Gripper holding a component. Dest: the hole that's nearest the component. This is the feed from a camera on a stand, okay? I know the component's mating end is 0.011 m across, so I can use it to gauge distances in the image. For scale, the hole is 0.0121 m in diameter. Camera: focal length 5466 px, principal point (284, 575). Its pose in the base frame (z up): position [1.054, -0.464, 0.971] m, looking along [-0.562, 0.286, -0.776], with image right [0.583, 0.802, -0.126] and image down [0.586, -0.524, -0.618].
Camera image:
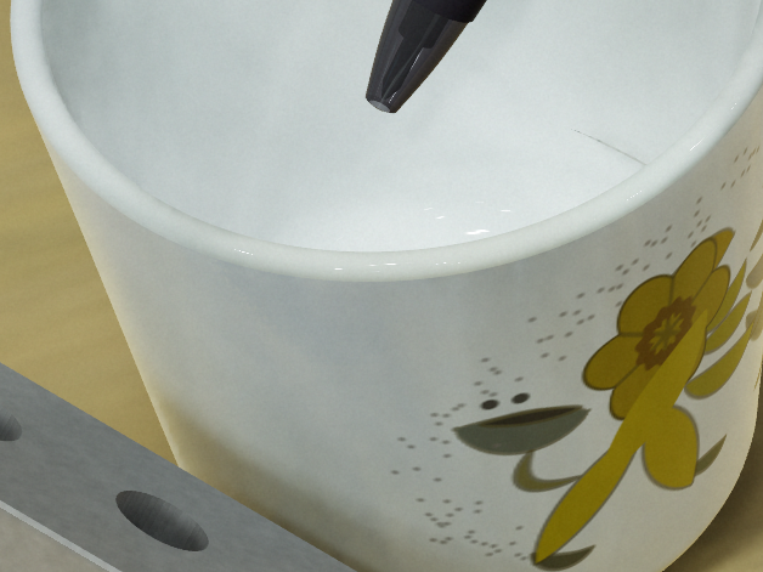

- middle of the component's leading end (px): (379, 106)
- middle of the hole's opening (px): (162, 520)
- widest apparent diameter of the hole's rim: 104 px
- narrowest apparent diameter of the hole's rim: 38 px
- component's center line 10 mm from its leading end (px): (419, 30)
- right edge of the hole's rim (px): (207, 546)
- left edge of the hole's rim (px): (116, 495)
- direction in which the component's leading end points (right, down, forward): [-0.44, 0.82, 0.38]
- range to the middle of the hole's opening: 63.4 cm
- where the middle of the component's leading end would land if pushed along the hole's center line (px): (157, 505)
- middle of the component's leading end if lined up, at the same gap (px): (386, 119)
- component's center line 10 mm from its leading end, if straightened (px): (421, 31)

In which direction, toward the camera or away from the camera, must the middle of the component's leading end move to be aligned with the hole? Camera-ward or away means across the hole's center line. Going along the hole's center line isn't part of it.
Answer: toward

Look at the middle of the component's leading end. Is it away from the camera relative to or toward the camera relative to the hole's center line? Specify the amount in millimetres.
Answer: away, 3.4 mm

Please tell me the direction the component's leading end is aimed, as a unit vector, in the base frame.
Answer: [0.01, -0.67, -0.74]

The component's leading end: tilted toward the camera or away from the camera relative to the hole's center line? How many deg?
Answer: away, 0.6°
